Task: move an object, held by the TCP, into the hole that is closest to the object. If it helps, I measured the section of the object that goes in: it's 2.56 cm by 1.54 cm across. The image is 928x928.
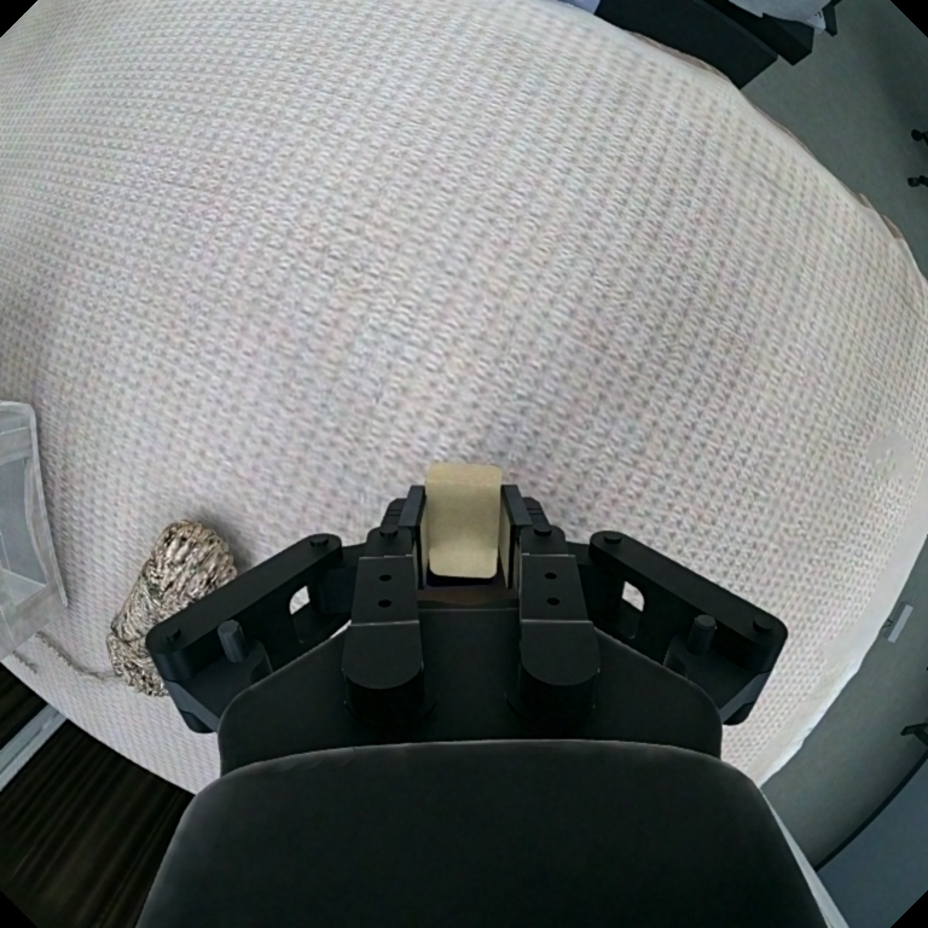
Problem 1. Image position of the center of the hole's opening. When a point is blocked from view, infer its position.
(459, 569)
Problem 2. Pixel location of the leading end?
(463, 565)
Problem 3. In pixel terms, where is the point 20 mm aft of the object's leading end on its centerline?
(463, 524)
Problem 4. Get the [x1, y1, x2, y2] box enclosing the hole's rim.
[424, 553, 495, 586]
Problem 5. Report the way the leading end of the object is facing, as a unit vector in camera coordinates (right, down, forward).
[0.00, 0.87, 0.49]
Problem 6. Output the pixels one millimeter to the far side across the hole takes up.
1.8
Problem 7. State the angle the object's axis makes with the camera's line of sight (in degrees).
48 deg
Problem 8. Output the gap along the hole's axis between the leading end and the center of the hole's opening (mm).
2 mm
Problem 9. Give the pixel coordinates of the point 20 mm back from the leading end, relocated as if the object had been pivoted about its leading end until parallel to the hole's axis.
(463, 525)
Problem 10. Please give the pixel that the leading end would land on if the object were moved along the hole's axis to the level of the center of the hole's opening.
(464, 569)
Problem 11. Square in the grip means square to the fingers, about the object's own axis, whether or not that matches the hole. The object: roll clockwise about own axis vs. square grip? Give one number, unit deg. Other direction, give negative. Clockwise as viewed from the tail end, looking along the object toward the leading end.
7
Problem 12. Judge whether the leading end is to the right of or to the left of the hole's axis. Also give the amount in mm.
Right, 2 mm
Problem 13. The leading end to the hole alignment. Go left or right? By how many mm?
Left, 2 mm
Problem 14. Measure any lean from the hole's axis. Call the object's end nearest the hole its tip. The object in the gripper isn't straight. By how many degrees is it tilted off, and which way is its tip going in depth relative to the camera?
2°, tip toward the camera
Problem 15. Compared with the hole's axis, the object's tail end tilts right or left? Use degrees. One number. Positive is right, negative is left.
0
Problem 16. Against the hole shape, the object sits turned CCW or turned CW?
CW
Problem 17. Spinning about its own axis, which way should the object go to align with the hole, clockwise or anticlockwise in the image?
It should go anticlockwise.
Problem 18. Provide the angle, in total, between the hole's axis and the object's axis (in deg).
2 deg
